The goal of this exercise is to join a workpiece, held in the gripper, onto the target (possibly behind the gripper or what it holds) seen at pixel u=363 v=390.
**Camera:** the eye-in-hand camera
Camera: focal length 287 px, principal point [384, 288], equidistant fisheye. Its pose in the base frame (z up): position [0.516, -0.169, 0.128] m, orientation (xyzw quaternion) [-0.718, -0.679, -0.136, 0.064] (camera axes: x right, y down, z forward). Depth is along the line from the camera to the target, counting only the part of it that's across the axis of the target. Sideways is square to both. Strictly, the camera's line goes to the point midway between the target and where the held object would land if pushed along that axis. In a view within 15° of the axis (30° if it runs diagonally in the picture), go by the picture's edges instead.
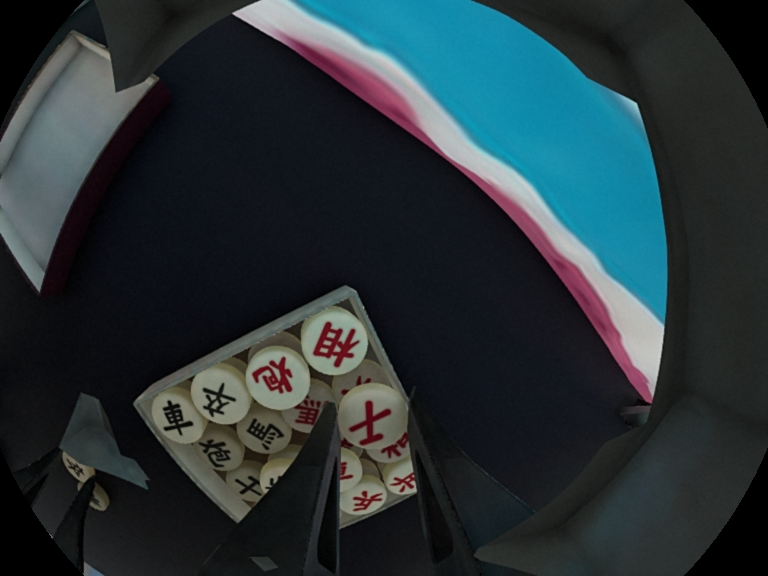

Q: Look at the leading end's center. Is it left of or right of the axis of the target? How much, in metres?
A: left, 0.001 m
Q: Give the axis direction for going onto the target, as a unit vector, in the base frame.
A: [0.00, 0.00, -1.00]
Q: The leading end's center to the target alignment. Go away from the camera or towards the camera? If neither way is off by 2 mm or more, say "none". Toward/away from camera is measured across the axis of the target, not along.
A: none
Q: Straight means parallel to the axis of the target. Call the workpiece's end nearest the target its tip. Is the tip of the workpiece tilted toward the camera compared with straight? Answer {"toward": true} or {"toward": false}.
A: {"toward": false}
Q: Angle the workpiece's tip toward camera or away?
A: toward
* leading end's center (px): [372, 411]
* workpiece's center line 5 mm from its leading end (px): [372, 417]
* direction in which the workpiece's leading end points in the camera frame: [-0.06, -0.04, 1.00]
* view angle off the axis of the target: 28°
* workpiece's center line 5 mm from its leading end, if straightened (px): [375, 418]
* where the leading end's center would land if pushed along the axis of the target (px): [362, 392]
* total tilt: 13°
